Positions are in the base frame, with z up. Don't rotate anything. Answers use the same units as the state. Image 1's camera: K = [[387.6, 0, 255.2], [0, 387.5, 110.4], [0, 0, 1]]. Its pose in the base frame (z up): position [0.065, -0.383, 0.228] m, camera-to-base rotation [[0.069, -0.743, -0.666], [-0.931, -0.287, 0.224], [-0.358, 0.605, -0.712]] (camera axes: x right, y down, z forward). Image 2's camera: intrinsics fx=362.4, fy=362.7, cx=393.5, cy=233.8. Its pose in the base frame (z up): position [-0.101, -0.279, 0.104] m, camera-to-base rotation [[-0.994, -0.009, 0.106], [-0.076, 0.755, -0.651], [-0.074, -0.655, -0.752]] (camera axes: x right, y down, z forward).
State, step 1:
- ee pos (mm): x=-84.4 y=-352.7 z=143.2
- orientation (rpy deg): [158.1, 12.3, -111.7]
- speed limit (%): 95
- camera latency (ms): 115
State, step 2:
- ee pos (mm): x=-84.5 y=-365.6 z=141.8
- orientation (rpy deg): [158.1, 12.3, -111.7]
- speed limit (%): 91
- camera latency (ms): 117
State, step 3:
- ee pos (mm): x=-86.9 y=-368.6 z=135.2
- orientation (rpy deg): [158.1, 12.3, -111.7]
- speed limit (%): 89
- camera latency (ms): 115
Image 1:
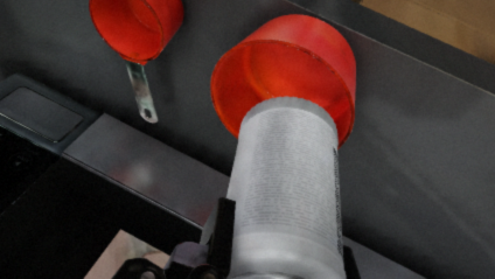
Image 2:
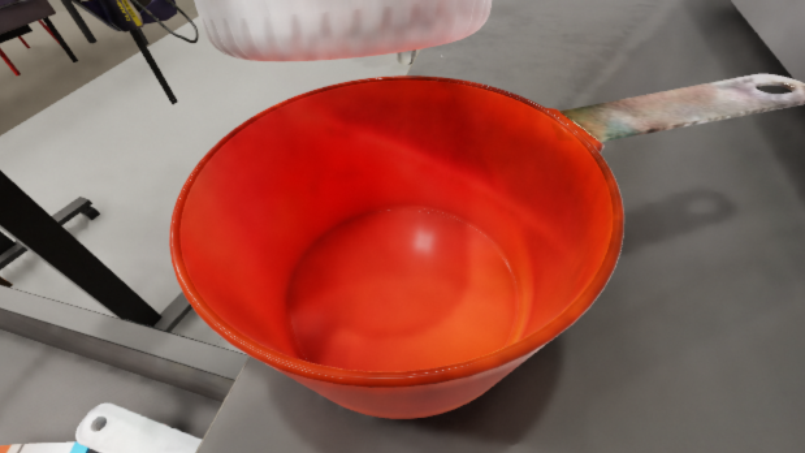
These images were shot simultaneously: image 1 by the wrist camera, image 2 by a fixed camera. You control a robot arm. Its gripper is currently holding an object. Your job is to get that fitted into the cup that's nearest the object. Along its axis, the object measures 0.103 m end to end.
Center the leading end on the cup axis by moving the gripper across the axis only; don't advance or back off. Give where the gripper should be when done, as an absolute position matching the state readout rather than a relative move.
x=-93.7 y=-355.4 z=135.2

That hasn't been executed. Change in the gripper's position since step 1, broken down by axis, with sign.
x=-2.5 y=-15.9 z=-8.0
